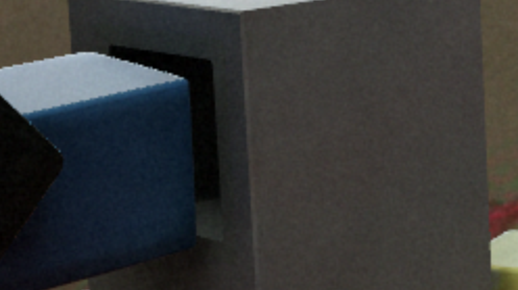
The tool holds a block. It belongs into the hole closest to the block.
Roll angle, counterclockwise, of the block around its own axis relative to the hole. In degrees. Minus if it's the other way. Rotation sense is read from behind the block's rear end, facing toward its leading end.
-5
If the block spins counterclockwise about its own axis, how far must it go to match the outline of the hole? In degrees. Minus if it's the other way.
5
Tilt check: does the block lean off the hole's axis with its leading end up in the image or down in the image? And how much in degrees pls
3° up
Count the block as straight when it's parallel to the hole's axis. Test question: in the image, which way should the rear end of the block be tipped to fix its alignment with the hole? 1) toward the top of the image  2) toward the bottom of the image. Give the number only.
1
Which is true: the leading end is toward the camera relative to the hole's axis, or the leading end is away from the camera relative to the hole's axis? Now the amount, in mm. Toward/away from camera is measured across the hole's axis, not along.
0.4 mm away
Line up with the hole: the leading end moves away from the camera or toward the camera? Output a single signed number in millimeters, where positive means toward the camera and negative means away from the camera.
0.4
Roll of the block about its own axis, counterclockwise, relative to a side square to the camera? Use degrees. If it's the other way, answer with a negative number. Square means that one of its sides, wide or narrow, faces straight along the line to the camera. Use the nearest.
-19
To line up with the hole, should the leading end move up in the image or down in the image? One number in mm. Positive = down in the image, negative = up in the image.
-0.4
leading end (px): (144, 147)
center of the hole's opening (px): (165, 141)
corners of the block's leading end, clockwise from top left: (89, 49), (192, 77), (201, 249), (99, 213)
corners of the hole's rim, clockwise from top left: (108, 44), (212, 59), (223, 242), (120, 218)
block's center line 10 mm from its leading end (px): (94, 160)
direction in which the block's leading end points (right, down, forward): [0.72, -0.20, 0.66]
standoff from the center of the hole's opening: 3.9 mm
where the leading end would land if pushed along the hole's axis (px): (164, 144)
